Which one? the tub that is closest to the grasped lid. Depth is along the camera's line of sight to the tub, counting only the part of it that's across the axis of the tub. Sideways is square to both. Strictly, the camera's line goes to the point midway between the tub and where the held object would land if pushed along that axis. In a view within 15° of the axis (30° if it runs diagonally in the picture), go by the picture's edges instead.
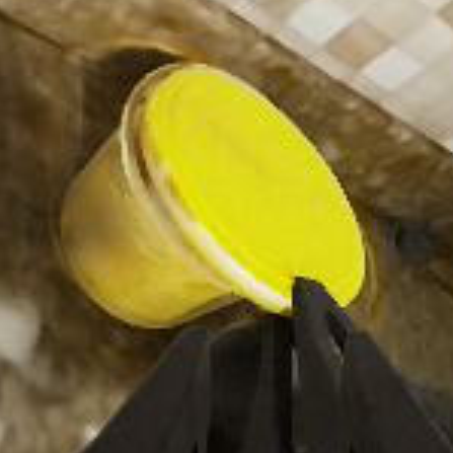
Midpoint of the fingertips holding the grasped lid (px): (293, 287)
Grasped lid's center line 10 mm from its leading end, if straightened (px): (269, 181)
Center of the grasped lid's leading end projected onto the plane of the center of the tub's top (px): (233, 206)
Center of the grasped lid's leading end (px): (253, 192)

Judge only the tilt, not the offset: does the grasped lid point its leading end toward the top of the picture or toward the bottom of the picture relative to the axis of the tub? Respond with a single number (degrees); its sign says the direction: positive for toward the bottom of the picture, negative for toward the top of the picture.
3

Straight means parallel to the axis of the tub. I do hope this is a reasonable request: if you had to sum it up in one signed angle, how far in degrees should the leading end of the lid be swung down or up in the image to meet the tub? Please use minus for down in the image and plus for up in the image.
+3°
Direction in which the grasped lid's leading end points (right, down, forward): [-0.71, 0.59, 0.39]

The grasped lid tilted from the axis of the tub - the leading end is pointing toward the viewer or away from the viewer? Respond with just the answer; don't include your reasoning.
Toward
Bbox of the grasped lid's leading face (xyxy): [138, 79, 350, 321]
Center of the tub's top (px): (237, 171)
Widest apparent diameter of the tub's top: 261 px
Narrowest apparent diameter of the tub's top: 167 px

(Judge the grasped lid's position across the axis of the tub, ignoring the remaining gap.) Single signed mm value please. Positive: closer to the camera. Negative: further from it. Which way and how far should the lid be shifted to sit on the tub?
-15

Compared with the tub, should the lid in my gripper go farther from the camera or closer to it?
It should go farther from the camera.
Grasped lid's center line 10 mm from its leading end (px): (270, 178)
